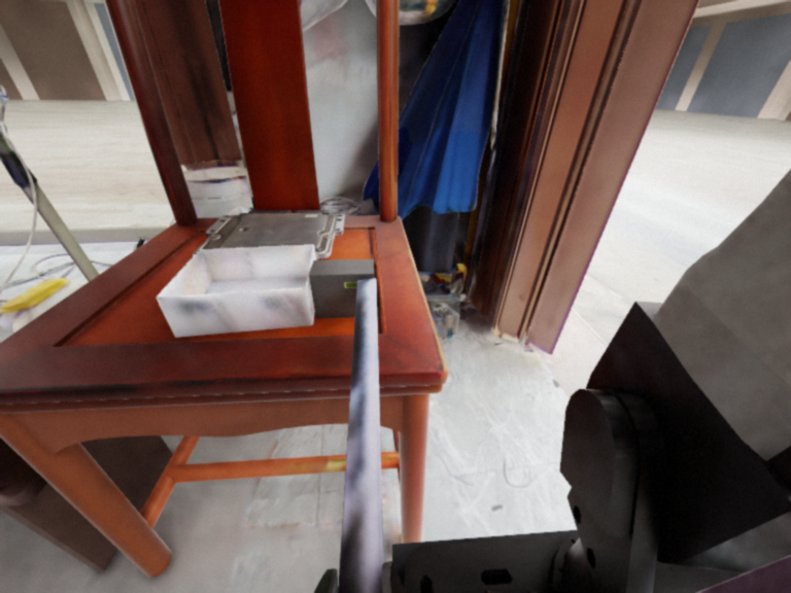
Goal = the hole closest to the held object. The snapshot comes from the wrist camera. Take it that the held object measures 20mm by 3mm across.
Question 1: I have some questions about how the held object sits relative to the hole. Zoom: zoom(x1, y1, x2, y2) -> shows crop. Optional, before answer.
zoom(340, 230, 450, 340)
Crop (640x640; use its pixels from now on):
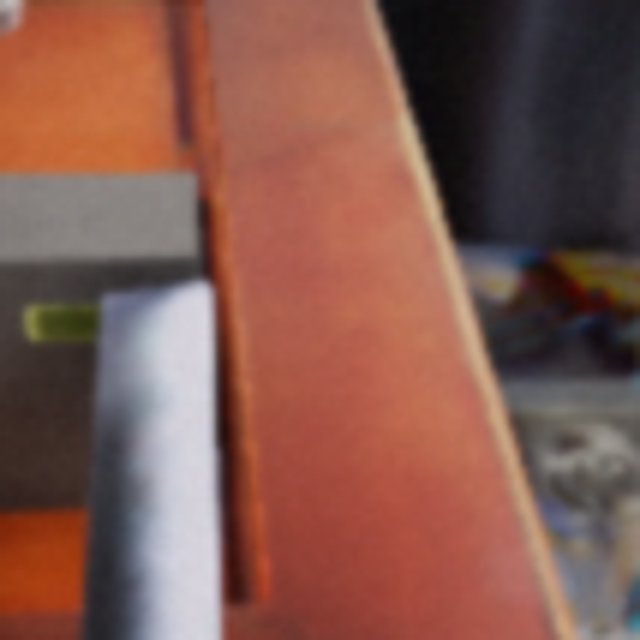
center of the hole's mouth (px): x=98, y=322
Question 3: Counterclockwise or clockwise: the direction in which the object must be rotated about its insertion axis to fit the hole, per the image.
clockwise
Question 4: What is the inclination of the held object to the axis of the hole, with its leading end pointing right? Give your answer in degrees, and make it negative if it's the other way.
0
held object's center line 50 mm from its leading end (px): x=153, y=468
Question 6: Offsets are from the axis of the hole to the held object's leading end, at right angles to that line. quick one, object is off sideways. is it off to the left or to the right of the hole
to the right
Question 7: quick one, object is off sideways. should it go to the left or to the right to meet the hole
to the left
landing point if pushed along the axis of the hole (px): x=156, y=286
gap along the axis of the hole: 3.3 mm
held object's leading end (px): x=156, y=295
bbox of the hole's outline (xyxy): [31, 305, 164, 340]
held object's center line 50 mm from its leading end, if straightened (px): x=152, y=460
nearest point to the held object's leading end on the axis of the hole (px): x=97, y=332
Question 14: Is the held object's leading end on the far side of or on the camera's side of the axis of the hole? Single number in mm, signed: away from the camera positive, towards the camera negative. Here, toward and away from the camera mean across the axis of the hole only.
-8.4
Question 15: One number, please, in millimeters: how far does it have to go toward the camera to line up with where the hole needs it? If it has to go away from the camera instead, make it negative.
-8.4 mm
